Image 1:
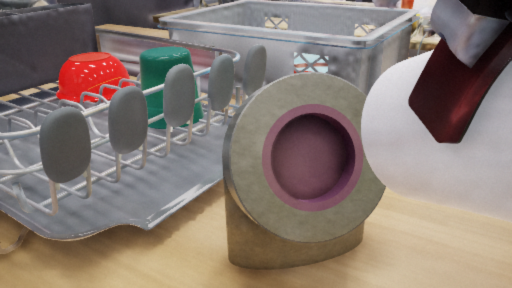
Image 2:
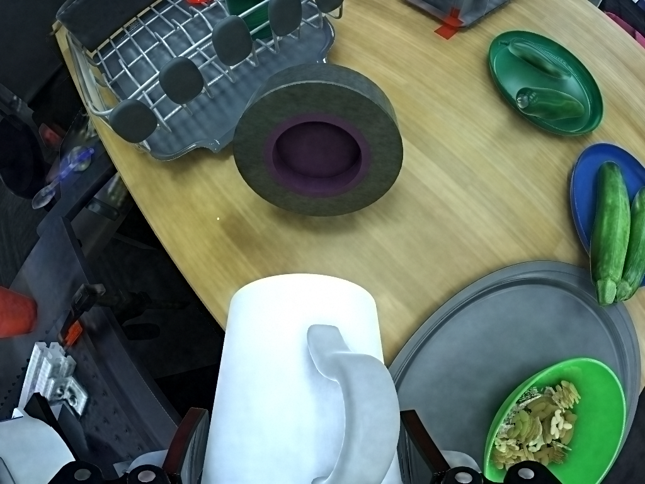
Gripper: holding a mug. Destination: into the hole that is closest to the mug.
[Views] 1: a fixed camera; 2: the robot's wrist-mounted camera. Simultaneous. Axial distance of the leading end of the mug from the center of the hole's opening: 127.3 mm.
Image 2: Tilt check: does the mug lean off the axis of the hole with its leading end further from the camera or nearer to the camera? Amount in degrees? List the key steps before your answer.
If it were straight, the mug would be seen about 65° from end-on
It's seen about 64° from end-on
Its tail end leans 65 - 64 = 1° nearer to the camera, so its leading end points further from the camera
Final answer: 1° further
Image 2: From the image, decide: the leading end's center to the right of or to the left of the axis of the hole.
Right
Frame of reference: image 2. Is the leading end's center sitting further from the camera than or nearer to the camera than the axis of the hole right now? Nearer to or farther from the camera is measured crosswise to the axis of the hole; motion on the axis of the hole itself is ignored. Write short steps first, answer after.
Image 2: leading end at [302, 312], hole at [316, 159]
Image 1: leading end at [422, 129], hole at [314, 157]
Let g be the gap along the axis, d the offset away from image 2's camera, and s the offset to the right in image 2
s ≈ 1.8 mm
In image 2 it looks 64.9 mm out along the axis: 0.62 g + 0.79 d = 64.9
In image 1 it looks -17.5 mm across the axis (down is positive): 1.0 d - 0.03 s = -17.5
Solving: g = 126.9 mm, d = -17.4 mm
Final answer: Nearer
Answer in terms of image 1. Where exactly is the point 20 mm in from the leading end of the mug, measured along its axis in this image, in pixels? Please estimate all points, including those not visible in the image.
[455, 126]
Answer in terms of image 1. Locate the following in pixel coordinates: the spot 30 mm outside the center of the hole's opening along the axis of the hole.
[330, 159]
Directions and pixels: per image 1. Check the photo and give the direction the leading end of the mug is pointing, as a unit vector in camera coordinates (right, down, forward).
[-0.31, 0.02, 0.95]
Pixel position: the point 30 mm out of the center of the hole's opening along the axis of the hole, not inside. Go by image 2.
[313, 187]
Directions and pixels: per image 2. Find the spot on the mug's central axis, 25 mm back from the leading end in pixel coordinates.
[302, 366]
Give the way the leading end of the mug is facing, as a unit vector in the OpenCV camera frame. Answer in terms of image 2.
[-0.02, -0.78, 0.62]
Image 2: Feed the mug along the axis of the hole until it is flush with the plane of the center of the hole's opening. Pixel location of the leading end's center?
[321, 140]
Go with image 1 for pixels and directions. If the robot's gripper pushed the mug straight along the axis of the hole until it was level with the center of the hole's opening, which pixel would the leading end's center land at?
[318, 134]
